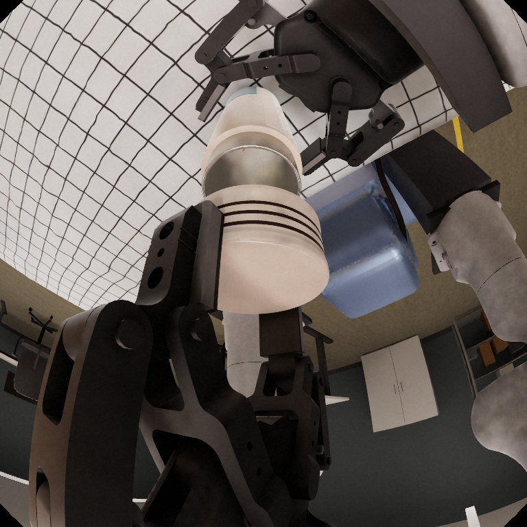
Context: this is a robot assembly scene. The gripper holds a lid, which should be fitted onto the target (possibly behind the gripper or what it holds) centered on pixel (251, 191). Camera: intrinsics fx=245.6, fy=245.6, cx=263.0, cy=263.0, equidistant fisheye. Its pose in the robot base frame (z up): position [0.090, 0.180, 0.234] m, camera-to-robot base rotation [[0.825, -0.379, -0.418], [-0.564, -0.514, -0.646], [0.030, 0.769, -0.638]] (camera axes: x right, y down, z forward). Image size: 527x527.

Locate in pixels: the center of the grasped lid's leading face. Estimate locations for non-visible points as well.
[253, 236]
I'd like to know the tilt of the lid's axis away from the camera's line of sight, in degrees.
51
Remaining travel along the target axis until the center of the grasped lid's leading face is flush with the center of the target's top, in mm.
30.3 mm
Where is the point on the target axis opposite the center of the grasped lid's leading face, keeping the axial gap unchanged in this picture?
[250, 227]
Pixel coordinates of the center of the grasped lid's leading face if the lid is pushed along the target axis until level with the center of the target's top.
[253, 199]
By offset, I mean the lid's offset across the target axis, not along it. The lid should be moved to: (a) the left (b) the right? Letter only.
a
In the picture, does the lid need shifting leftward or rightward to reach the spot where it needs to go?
It needs shifting leftward.
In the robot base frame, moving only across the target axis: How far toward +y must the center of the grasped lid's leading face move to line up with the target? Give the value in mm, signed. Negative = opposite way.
+5.1
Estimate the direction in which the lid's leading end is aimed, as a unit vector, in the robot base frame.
[0.08, 0.10, -0.99]
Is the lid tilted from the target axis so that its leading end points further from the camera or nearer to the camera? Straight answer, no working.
nearer
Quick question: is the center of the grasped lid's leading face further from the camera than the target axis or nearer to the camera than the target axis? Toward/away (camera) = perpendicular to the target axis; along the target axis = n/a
further
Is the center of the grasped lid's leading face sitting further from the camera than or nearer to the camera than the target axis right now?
further
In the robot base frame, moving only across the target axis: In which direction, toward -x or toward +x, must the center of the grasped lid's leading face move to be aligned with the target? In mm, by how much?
2.5 mm +x
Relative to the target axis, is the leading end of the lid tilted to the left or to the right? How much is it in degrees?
0 degrees
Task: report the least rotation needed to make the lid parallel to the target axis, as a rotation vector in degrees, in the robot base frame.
[-6, 5, 0]
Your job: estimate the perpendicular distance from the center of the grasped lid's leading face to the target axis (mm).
5.7
